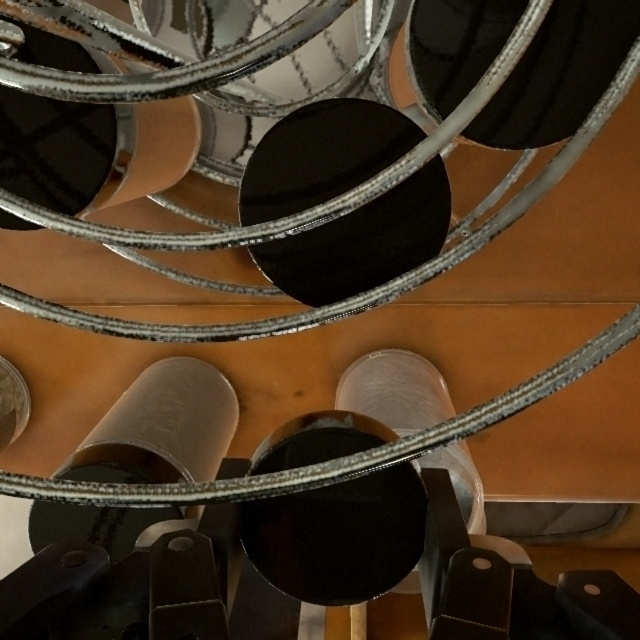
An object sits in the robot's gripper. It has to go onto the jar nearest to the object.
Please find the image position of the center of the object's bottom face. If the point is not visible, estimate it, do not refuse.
(333, 496)
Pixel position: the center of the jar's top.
(409, 528)
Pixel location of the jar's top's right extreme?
(487, 526)
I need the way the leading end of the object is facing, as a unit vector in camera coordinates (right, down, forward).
[0.04, -0.19, 0.98]
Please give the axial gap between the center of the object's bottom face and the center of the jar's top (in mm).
9.8 mm
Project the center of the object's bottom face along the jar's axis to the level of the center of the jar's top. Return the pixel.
(334, 476)
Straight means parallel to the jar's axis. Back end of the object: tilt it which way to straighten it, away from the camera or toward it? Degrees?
Away from the camera, 5°
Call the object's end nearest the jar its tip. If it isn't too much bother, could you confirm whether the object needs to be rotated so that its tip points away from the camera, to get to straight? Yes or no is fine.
No
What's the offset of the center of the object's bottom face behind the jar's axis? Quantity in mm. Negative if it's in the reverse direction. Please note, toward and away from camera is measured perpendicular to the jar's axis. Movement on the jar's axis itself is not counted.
-16.0
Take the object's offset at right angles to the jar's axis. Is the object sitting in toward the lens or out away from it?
in
